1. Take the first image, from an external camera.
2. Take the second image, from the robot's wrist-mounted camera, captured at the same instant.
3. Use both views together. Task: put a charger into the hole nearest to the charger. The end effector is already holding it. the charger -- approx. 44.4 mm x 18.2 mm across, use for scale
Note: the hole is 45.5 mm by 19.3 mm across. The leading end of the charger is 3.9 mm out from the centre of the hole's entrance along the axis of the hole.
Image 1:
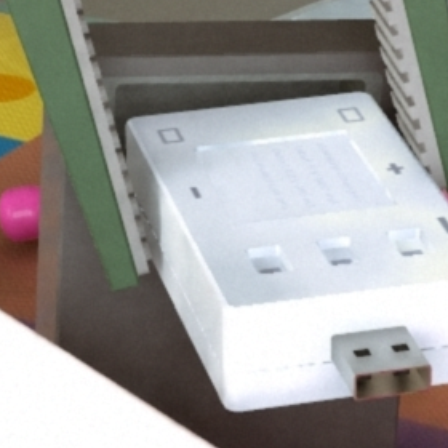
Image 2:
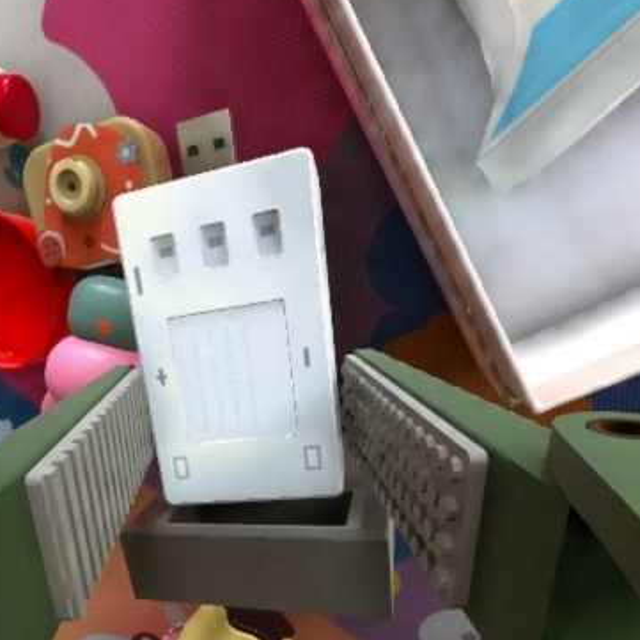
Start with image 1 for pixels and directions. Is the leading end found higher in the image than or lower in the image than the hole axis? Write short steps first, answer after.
Leading end at (247, 149), hole at (239, 133)
Gap along the axis ≈ 3.9 mm
Pushed straight in, it lands at (241, 142)
Its miss has a component of 8.7 px toward the bottom of the picture
Scale that way ≈ 5.32 px/mm
Offset = 8.7 / 5.32 = 1.6 mm
Final answer: lower

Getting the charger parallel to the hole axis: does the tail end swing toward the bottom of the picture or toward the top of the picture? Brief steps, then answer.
Leading end at (247, 149)
50 mm back along its center line: (325, 277)
If it were straight, that would be at (321, 251)
The difference has a component of 27.3 px toward the bottom of the picture
At about 5.81 px/mm, that's 27.3 / 5.81 = 4.7 mm
Its tail end leans asin(4.7 / 50) = 5° that way, so its leading end points toward the top of the picture
Final answer: up

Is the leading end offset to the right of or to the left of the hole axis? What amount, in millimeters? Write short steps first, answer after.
Leading end at (247, 149), hole at (239, 133)
Gap along the axis ≈ 3.9 mm
Pushed straight in, it lands at (241, 142)
Its miss has a component of 2.9 px to the right
Scale that way ≈ 5.49 px/mm
Offset = 2.9 / 5.49 = 0.5 mm
Final answer: right, 0.5 mm

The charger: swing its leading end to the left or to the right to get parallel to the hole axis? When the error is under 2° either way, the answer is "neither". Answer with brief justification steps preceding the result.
Leading end at (247, 149)
50 mm back along its center line: (325, 277)
If it were straight, that would be at (321, 251)
The difference has a component of 4.8 px to the right
At about 6.06 px/mm, that's 4.8 / 6.06 = 0.8 mm
Its tail end leans asin(0.8 / 50) = 1° that way, so its leading end points to the left
Final answer: neither

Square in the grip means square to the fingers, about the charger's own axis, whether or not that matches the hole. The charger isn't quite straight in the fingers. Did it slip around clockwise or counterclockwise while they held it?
It slipped around clockwise, 13 degrees.

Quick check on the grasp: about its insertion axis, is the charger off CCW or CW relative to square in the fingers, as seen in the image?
CW

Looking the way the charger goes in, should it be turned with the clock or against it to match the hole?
With it
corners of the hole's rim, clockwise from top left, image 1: (115, 84), (366, 79), (358, 181), (111, 188)
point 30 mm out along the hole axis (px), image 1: (280, 190)
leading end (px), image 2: (256, 490)
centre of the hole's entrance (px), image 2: (259, 506)
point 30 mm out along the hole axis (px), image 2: (242, 393)
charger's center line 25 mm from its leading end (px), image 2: (243, 395)
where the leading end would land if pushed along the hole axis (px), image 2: (258, 504)

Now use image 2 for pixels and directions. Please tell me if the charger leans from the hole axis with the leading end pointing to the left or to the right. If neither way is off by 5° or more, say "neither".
neither

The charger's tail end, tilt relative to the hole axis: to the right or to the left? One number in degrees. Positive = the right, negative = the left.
1

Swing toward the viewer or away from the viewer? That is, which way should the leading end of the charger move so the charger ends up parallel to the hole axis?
away

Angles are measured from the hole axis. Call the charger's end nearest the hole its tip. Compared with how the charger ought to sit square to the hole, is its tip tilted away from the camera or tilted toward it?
Toward it
